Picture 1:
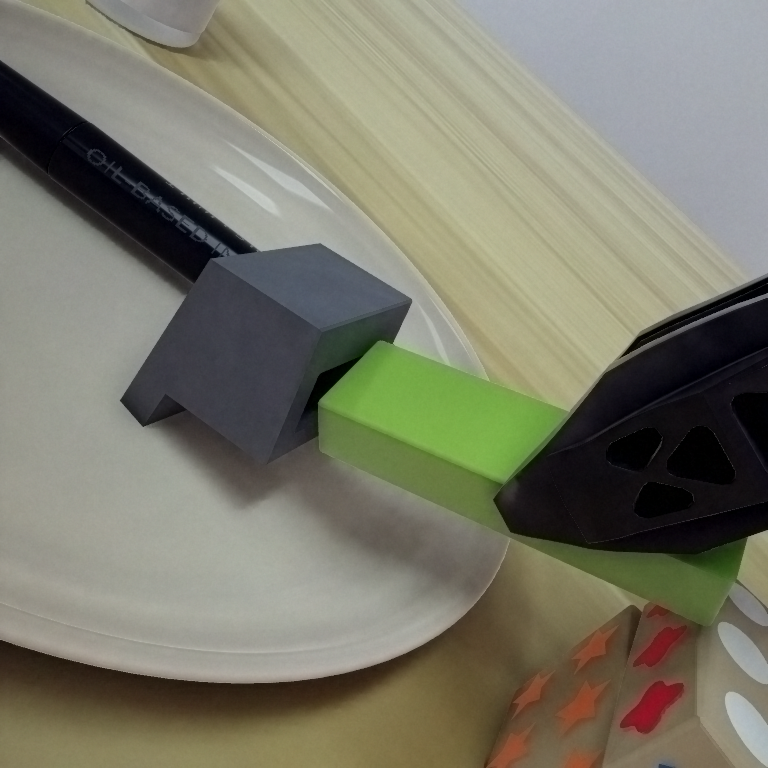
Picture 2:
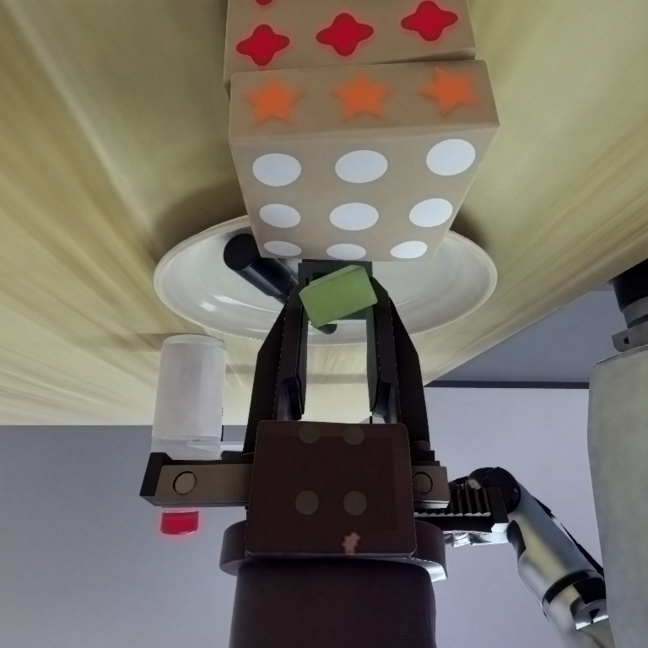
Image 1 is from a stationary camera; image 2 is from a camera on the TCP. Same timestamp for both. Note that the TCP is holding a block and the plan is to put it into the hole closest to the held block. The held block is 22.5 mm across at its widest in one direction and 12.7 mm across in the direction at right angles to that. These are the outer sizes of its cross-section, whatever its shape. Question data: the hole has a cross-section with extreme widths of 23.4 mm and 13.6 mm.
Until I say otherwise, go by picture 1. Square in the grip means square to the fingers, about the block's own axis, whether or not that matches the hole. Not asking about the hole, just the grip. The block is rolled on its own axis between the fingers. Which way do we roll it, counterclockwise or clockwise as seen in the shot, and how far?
Clockwise, 21.9°
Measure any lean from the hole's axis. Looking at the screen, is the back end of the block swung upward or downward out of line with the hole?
upward
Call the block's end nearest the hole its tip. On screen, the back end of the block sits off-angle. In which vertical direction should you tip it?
Down
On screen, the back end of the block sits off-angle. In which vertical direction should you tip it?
Down
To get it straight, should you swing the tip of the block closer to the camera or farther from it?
closer
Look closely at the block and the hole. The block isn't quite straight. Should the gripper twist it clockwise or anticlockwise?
clockwise
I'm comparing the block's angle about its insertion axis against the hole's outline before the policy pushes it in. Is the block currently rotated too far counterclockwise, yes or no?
Yes.
